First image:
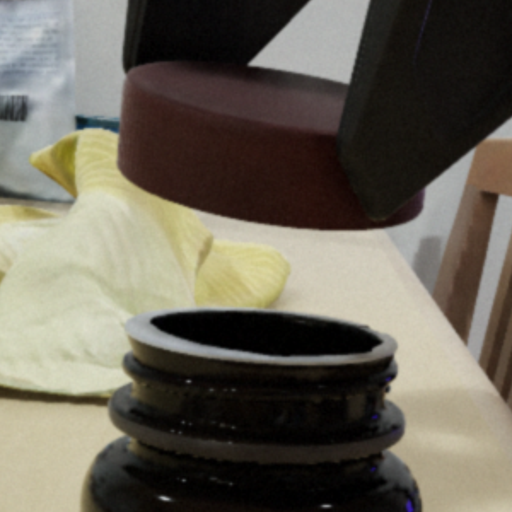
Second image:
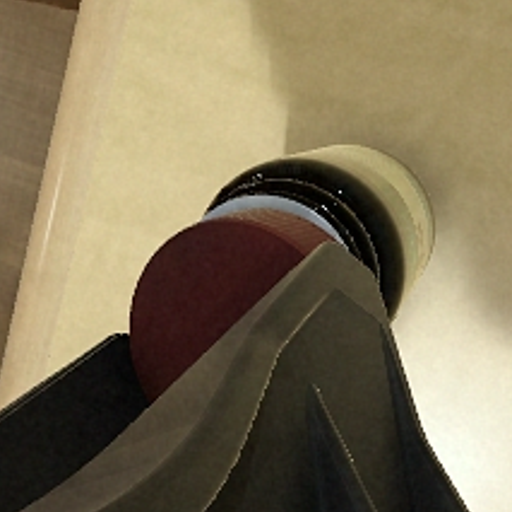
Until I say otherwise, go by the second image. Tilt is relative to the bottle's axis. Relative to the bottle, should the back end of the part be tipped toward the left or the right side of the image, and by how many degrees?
Toward the right side, 11 degrees
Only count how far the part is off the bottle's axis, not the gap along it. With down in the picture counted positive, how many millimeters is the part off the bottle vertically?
2.2 mm
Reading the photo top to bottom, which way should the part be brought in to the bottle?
Toward the top
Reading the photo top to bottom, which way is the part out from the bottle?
Toward the bottom
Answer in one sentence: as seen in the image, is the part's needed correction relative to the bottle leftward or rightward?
Its needed correction is leftward.
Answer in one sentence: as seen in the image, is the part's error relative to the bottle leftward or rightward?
Its error is rightward.
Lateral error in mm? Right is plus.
6.4 mm
